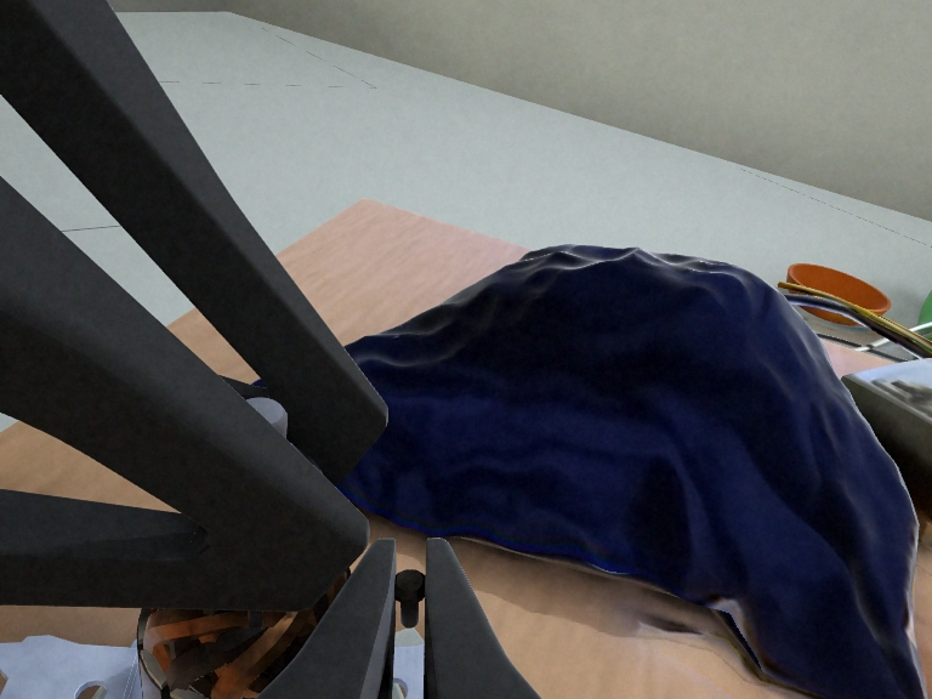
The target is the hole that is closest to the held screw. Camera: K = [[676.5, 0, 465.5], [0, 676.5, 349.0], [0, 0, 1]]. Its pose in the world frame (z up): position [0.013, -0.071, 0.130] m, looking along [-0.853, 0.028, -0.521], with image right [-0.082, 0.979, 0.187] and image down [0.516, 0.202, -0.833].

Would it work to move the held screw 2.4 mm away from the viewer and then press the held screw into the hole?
Not yet. That move goes the wrong way. Swing the held screw's upper end 8 degrees to the right, pivoting on its leading end. Move the held screw 2.4 mm toward the viewer. Then push it straight in.
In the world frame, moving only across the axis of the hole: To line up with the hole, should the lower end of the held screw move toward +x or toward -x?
+x
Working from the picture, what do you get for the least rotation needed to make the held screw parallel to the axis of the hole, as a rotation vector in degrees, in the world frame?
[-8, -1, 0]
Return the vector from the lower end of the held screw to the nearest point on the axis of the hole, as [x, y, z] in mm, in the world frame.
[2.4, -0.1, 0.0]
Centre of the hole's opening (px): [394, 690]
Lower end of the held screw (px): [409, 622]
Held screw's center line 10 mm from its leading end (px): [409, 579]
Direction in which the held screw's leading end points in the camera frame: [-0.04, 0.84, 0.54]
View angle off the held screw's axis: 35 degrees
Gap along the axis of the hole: 14.5 mm
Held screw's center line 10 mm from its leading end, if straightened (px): [419, 580]
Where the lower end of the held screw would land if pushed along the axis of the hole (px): [397, 676]
